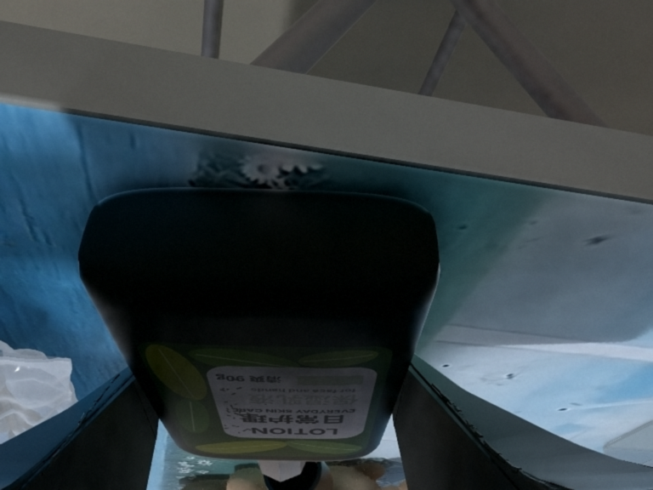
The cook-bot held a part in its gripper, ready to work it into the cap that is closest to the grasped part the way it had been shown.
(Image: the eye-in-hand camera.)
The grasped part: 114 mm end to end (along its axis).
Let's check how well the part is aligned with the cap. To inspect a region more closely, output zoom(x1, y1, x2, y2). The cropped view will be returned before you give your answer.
zoom(140, 260, 370, 490)
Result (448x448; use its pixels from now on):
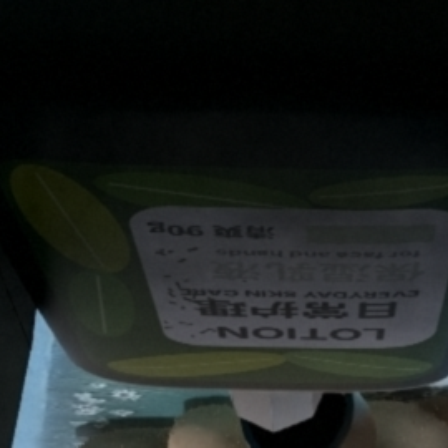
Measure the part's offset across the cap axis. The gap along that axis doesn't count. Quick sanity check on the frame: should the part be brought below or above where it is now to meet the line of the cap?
Above
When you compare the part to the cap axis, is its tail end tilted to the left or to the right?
right
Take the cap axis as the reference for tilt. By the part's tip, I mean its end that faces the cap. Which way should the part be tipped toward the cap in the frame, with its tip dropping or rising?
rising
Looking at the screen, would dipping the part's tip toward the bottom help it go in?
No
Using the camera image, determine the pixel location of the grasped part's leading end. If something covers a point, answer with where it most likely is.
(276, 377)
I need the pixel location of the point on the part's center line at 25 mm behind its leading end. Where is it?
(271, 324)
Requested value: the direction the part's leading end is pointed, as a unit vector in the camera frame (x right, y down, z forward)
[-0.03, 0.58, 0.81]
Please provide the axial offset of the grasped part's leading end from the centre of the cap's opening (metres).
0.027
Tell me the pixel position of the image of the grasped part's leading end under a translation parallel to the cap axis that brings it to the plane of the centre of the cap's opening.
(312, 418)
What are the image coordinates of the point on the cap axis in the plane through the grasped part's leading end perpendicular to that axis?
(258, 365)
